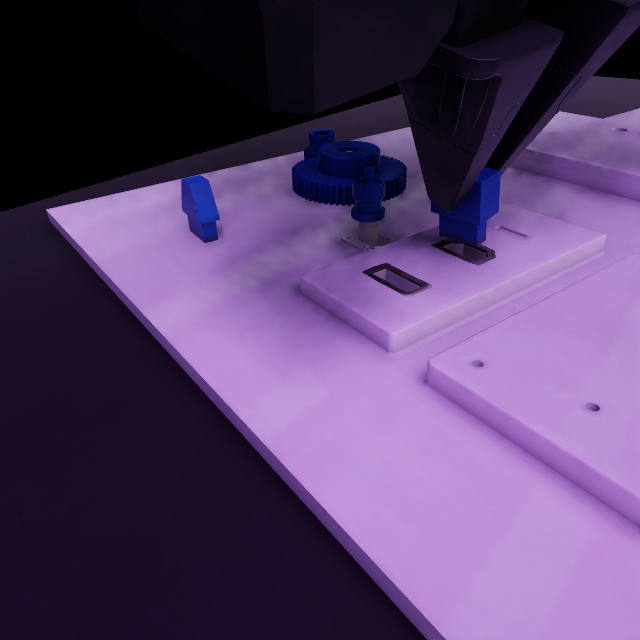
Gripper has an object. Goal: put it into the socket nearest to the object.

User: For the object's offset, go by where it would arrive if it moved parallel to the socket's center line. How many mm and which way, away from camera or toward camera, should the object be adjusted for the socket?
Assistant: 2 mm away from the camera.

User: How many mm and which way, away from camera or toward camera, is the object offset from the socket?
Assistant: 2 mm toward the camera.

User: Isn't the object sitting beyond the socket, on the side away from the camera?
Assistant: No

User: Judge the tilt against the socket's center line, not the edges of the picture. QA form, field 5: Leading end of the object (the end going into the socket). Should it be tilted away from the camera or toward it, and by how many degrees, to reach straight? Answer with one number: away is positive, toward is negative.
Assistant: -7.0°

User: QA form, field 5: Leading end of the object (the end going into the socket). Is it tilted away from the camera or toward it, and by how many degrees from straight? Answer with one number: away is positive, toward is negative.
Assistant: 7.0°

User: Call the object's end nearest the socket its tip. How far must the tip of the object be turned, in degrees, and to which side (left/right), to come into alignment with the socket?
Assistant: 4.8 degrees, left

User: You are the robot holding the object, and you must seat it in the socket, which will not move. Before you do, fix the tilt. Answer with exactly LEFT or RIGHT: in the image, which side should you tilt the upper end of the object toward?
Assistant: RIGHT

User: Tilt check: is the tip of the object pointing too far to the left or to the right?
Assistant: right

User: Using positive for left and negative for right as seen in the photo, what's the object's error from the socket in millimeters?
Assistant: +2 mm
